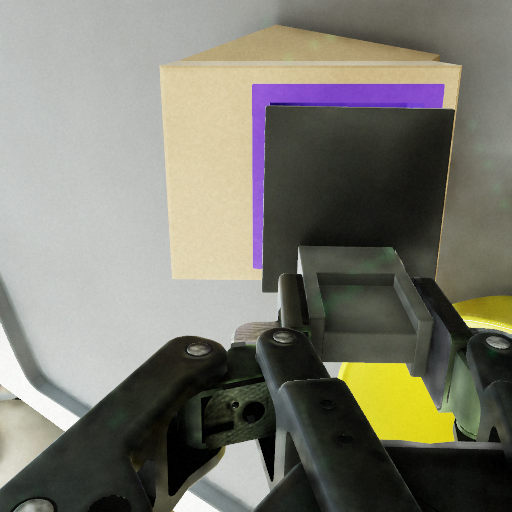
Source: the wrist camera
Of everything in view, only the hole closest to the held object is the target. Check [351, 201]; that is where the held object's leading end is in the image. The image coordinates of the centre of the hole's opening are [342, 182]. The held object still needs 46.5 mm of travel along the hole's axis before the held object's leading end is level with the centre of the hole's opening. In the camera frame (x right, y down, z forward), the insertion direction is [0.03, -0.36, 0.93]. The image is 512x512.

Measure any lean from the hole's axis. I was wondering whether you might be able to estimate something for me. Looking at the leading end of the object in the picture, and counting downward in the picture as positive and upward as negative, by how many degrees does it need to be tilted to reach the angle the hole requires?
+2°
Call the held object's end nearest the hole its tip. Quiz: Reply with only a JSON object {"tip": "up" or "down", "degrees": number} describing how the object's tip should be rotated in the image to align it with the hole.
{"tip": "down", "degrees": 2}
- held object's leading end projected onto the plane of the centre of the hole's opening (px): [337, 170]
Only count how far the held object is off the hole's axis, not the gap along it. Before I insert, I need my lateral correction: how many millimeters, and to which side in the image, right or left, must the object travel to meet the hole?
2.4 mm, right
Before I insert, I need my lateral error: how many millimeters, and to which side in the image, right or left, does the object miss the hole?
2.4 mm, left
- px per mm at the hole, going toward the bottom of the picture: 2.4
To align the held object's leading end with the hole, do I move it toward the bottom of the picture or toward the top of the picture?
down
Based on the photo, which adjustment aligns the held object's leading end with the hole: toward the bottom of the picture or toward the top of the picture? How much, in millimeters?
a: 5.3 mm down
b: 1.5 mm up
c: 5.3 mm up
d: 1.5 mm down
a
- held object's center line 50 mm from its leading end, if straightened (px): [376, 255]
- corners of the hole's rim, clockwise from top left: [269, 102], [425, 102], [409, 256], [268, 254]
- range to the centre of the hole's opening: 23.8 cm
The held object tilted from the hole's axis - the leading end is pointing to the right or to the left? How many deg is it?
left, 1°
